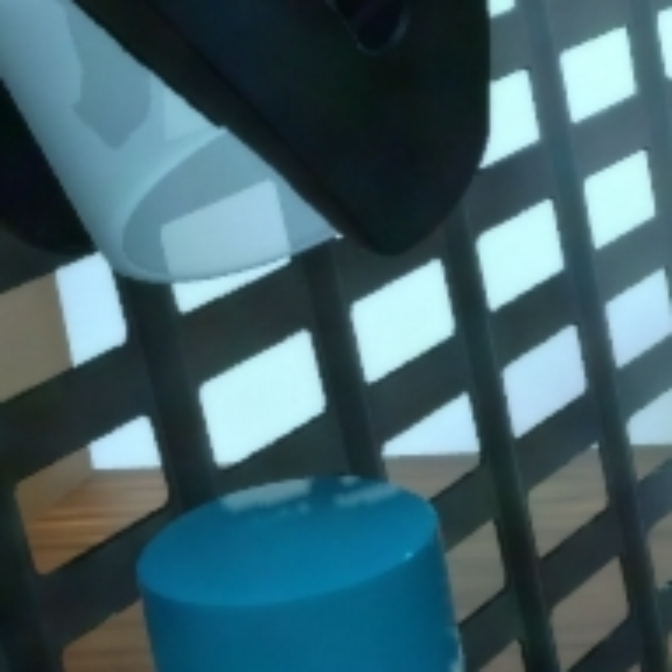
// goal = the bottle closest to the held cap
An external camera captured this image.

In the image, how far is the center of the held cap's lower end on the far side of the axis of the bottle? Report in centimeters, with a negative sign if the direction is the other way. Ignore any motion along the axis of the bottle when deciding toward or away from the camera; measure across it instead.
0.18

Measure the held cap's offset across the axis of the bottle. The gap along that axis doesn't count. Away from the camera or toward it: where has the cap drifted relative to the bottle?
Away from it

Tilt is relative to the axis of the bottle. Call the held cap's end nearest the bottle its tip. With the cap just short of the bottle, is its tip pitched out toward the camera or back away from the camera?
Back away from the camera

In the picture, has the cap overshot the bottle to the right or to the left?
It has overshot to the right.

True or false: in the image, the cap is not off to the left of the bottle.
True
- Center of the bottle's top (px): (285, 528)
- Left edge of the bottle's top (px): (133, 556)
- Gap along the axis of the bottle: 2.97 cm
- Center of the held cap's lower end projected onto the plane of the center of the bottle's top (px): (348, 510)
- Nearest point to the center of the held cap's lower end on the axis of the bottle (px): (222, 185)
